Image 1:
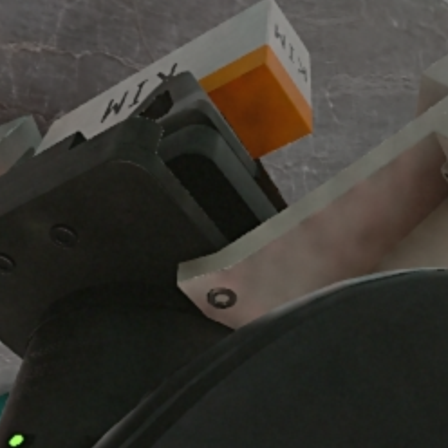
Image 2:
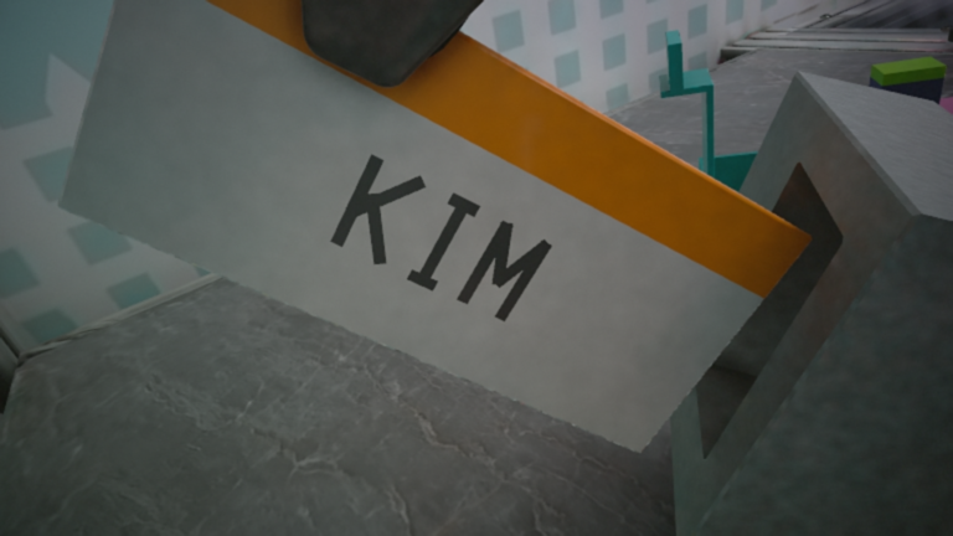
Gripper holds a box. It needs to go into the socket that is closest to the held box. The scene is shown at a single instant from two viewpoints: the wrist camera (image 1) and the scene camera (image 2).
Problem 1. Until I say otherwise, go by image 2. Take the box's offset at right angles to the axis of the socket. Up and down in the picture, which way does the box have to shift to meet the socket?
Up

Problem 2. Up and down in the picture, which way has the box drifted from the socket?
Down

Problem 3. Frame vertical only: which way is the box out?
Toward the bottom

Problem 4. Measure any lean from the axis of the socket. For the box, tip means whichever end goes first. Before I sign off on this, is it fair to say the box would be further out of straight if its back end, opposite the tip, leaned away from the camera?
No

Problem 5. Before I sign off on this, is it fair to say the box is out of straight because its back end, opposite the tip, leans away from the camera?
No

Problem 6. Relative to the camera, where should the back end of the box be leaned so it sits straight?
Away from the camera

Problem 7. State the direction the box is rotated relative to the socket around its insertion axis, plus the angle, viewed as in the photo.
counterclockwise, 14.8°

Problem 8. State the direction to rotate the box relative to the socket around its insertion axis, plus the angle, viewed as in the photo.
clockwise, 14.8°

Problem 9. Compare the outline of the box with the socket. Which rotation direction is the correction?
Clockwise

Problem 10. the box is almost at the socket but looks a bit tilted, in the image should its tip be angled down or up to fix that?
its tip should be angled up.

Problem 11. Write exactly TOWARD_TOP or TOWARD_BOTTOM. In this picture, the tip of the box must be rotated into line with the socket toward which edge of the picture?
TOWARD_TOP

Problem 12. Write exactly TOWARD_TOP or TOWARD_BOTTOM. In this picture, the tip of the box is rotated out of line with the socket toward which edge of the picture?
TOWARD_BOTTOM
